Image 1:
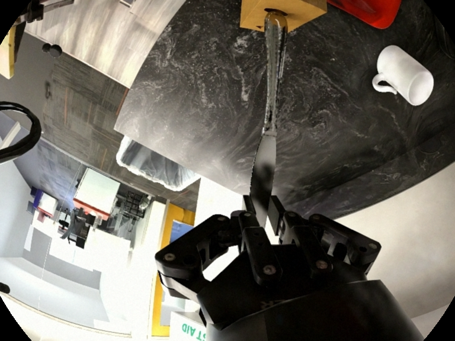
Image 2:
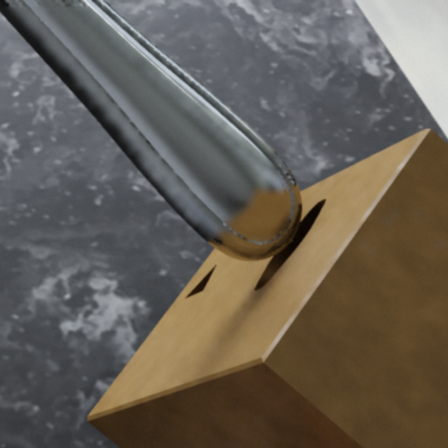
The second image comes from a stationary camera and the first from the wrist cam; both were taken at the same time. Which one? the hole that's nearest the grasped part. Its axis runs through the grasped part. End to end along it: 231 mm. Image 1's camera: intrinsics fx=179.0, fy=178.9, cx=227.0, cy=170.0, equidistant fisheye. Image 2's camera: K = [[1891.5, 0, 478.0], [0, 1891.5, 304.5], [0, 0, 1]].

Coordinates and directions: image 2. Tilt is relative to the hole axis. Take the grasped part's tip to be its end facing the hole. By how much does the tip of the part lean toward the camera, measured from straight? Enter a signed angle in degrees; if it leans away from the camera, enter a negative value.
-4°

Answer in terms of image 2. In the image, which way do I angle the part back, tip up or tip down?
Tip up

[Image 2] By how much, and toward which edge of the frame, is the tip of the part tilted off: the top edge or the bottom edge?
3° toward the bottom edge

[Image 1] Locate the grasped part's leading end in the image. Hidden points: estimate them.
[276, 12]

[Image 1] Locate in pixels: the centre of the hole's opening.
[276, 12]

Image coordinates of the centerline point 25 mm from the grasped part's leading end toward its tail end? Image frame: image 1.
[276, 34]

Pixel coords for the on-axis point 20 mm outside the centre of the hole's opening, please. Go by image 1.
[275, 29]

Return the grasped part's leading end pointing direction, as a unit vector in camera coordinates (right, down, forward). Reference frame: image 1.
[0.07, -0.96, -0.29]

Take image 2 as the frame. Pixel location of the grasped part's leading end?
[288, 242]

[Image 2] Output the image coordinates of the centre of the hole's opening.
[290, 244]

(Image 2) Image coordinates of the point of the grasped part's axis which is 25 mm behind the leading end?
[192, 147]

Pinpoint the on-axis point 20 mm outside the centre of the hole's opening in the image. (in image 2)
[209, 172]

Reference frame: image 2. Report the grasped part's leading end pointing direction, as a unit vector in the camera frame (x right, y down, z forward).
[0.65, 0.67, 0.36]

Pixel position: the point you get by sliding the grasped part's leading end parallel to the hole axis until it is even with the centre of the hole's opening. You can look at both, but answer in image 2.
[290, 244]

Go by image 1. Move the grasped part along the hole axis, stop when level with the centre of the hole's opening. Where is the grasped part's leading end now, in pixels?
[276, 12]

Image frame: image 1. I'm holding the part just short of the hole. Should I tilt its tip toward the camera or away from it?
Toward the camera.

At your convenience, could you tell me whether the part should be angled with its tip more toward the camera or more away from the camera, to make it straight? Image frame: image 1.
Toward
